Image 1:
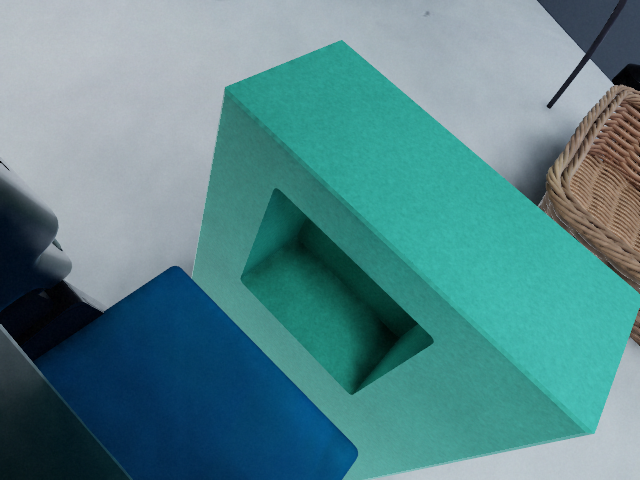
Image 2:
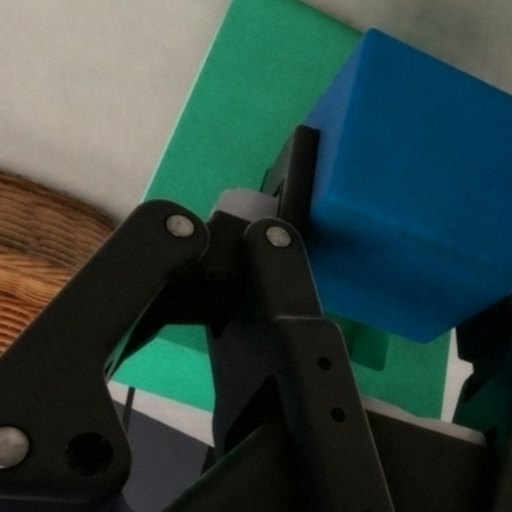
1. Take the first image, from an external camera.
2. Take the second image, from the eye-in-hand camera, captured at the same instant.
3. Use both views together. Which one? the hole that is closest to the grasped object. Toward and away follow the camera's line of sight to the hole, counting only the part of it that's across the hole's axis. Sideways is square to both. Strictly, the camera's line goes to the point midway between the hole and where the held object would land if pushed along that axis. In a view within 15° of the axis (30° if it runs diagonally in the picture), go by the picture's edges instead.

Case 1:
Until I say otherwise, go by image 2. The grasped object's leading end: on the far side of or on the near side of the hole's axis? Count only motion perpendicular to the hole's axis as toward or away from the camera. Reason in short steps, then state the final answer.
Image 2: leading end at [358, 235], hole at [323, 266]
Image 1: leading end at [243, 386], hole at [318, 304]
Let g be the gap along the axis, d the offset away from image 2's camera, and s the offset downward in image 2
s ≈ 0.3 mm
In image 2 it looks 12.6 mm out along the axis: 0.54 g + 0.84 d = 12.6
In image 1 it looks 25.3 mm out along the axis: 0.87 g + 0.45 d - 0.2 s = 25.3
Solving: g = 32.0 mm, d = -5.6 mm
Final answer: near side
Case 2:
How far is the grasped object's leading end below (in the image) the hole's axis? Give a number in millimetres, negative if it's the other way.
0.3
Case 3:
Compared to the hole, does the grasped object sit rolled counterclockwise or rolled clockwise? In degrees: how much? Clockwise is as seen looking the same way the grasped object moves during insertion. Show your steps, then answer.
Across its leading end, its midline runs from [274, 202] to [436, 265]
Matched to the hole, that would run from [274, 200] to [435, 267]
So it's rolled about 1° counterclockwise
Final answer: 1° counterclockwise
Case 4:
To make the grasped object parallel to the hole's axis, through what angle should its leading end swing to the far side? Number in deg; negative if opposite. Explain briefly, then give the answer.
If it were straight, the grasped object would be seen about 36° from end-on
It's seen about 35° from end-on
Its tail end leans 36 - 35 = 1° to the near side, so its leading end points to the far side
Final answer: -1
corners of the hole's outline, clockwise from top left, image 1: [275, 185], [436, 341], [350, 396], [239, 280]
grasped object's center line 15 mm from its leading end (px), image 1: [191, 437]
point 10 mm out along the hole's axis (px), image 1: [294, 326]
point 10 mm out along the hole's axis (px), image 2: [336, 253]
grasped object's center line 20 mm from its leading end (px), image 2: [391, 203]
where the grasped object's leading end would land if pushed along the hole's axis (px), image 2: [312, 278]
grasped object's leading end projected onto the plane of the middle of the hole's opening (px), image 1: [330, 303]
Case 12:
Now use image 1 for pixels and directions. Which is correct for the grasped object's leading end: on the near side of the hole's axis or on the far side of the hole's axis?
near side
